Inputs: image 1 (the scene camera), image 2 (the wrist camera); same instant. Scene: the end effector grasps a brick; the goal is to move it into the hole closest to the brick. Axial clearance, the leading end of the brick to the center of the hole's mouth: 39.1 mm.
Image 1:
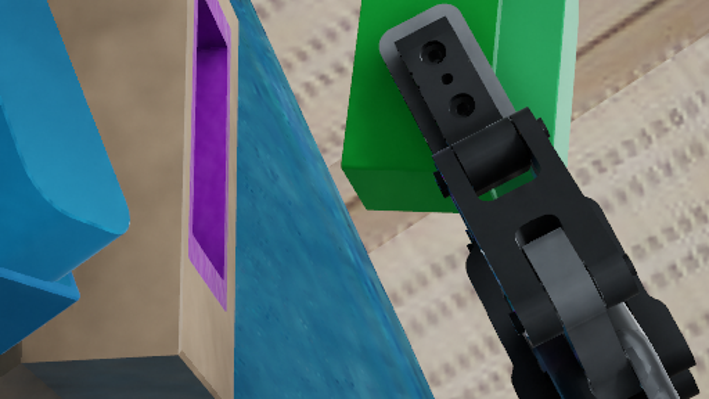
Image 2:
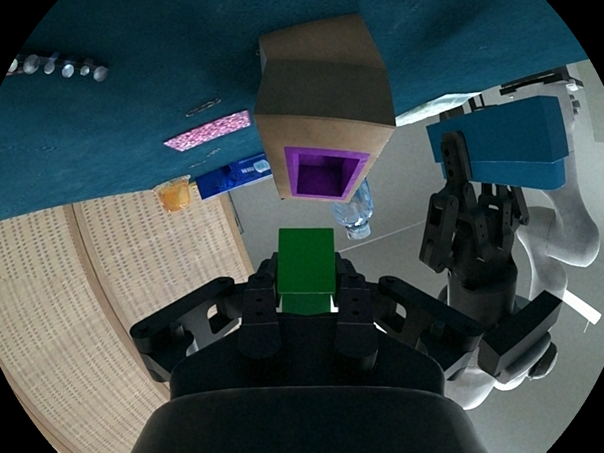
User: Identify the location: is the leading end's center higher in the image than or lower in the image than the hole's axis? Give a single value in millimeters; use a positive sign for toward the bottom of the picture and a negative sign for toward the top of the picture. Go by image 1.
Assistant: -11.6
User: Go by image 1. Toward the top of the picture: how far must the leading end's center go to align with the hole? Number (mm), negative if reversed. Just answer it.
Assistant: -11.6
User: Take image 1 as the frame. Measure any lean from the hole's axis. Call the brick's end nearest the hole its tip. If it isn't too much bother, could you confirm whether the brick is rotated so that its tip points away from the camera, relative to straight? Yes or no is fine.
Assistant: Yes
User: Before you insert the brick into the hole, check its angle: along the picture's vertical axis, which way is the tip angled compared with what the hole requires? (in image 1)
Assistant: Up
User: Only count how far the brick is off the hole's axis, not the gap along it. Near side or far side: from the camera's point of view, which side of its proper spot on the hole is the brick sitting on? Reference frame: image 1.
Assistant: Far side
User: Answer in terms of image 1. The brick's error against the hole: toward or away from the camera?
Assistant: Away
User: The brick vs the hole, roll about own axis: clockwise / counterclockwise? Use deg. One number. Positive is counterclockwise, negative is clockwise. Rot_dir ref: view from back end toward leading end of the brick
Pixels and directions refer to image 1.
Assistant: 1
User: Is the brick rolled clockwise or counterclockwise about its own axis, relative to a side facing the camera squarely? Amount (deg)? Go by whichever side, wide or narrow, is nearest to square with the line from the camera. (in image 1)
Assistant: 24° clockwise
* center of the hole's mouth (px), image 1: [211, 134]
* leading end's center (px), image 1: [367, 78]
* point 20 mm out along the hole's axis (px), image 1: [289, 129]
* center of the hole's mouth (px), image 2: [322, 179]
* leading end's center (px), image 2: [306, 241]
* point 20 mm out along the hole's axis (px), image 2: [320, 209]
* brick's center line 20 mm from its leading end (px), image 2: [306, 270]
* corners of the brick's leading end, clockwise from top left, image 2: [278, 228], [333, 227], [324, 250], [287, 250]
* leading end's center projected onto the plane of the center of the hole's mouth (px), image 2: [309, 187]
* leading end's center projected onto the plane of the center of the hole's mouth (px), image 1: [218, 88]
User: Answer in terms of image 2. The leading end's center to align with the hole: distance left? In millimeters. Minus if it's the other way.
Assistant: -8.0
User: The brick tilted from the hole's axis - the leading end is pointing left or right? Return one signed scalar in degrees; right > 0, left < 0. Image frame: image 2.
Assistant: -5
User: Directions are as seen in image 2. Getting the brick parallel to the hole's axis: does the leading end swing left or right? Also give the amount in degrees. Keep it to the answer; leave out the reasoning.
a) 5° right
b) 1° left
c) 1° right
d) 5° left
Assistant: a
